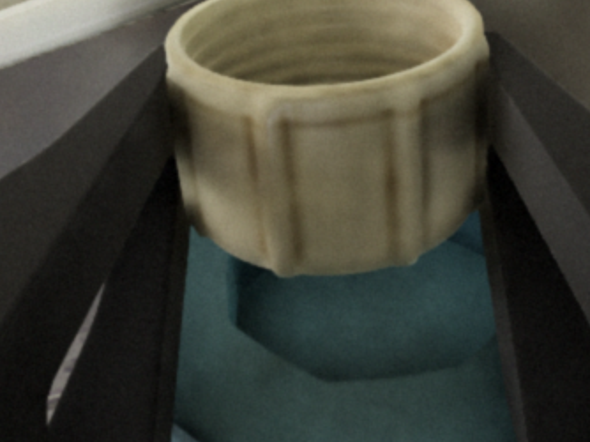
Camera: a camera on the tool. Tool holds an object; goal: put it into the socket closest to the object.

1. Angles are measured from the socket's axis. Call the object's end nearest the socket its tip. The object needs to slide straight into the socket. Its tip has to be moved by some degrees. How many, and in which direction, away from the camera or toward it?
7 degrees, away from the camera.
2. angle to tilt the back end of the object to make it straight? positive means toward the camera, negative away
+7°
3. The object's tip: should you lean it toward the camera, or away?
away
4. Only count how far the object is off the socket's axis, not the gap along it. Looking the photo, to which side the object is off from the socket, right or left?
Left
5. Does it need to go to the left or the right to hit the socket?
right
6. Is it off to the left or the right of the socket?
left
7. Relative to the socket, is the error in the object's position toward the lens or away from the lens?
Toward the lens
